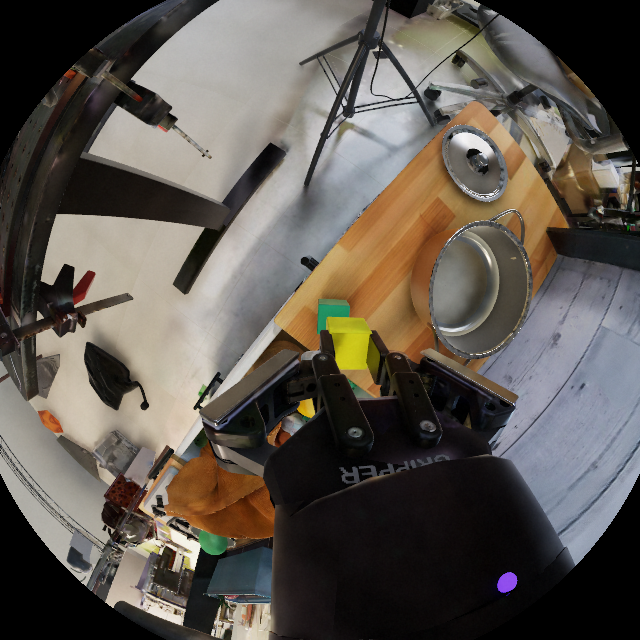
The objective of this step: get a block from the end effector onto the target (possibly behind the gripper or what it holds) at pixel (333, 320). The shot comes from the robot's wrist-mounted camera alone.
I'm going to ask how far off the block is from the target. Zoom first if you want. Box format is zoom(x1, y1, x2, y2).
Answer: zoom(280, 260, 380, 360)
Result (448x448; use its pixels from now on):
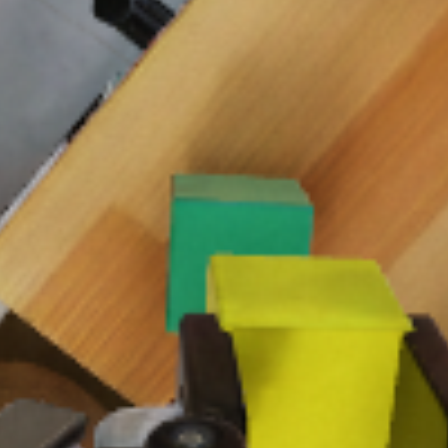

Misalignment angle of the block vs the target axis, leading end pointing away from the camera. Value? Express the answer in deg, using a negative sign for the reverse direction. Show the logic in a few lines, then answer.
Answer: If it were straight, the block would be seen about 20° from end-on
It's seen about 26° from end-on
Its back end leans 26 - 20 = 6° further from the camera, so its leading end points nearer to the camera
So: -6

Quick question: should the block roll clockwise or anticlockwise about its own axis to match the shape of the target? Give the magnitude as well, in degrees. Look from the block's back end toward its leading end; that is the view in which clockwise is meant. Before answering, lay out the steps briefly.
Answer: Across its leading end, its midline runs from (203, 330) to (367, 334)
Matched to the target, that would run from (203, 329) to (367, 335)
So it's rolled about 0°
So: 0°

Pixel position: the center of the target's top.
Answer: (239, 270)

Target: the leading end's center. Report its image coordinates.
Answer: (286, 332)

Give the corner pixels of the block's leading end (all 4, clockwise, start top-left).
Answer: (208, 251), (376, 257), (357, 406), (199, 403)

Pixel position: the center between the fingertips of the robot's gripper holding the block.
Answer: (304, 361)

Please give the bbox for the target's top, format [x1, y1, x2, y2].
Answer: [165, 198, 314, 339]

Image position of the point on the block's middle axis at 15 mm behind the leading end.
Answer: (298, 370)

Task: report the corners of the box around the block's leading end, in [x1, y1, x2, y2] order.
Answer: [199, 251, 376, 406]

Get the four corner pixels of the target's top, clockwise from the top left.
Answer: (173, 198), (314, 206), (302, 339), (165, 333)

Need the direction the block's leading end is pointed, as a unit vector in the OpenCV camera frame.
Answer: [-0.04, -0.36, 0.93]

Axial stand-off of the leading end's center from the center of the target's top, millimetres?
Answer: Can't tell exactly at this size: roughly 25 to 49 mm. A closer look would help.

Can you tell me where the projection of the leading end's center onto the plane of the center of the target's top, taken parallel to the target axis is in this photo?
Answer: (268, 275)

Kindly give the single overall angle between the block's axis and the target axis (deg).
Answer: 6
